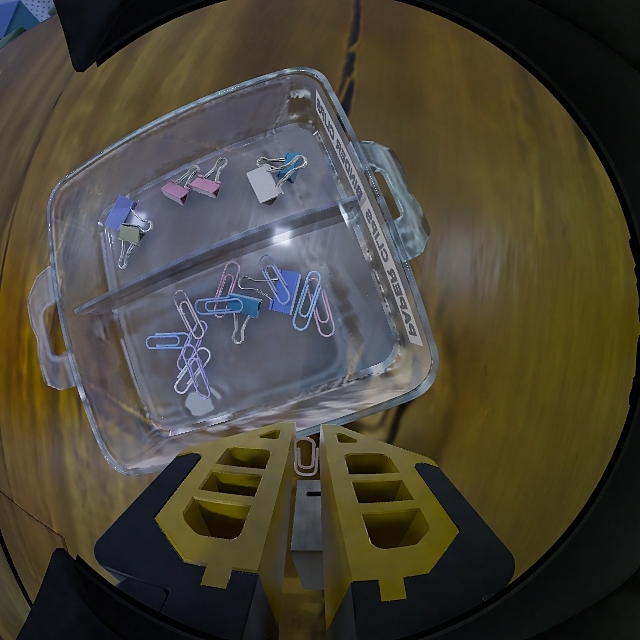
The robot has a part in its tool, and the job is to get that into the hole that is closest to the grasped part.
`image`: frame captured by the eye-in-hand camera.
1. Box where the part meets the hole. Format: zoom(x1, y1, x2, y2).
zoom(250, 390, 360, 500)
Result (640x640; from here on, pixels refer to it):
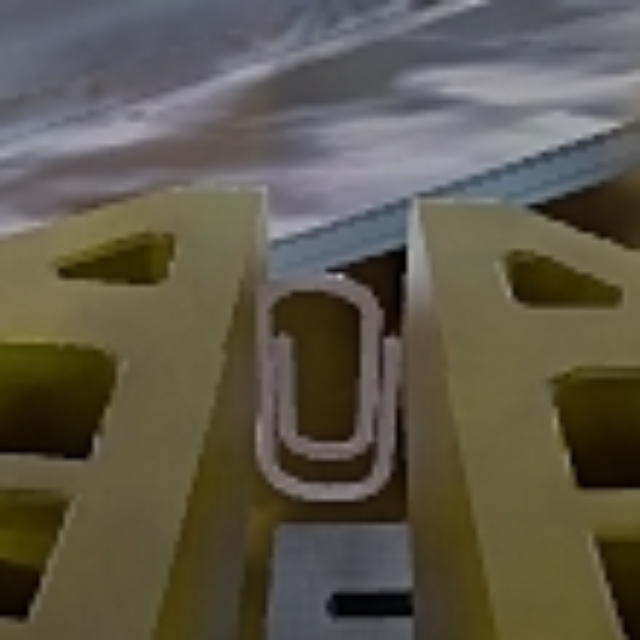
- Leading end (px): [324, 495]
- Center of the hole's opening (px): [401, 604]
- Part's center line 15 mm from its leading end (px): [326, 395]
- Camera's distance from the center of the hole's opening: 11.7 cm
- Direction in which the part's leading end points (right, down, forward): [-0.04, 0.78, 0.62]
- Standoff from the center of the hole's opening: 2.3 mm
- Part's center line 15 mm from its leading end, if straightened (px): [299, 331]

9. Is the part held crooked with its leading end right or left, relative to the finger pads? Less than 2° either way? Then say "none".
none

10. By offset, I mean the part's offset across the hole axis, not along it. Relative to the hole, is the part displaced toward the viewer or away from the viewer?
Away from the viewer

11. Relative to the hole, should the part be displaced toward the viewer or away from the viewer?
Toward the viewer

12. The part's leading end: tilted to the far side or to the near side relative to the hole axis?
Far side

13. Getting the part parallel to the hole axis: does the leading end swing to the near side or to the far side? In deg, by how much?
19° to the near side

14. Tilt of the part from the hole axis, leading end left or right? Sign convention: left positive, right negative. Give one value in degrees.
+4
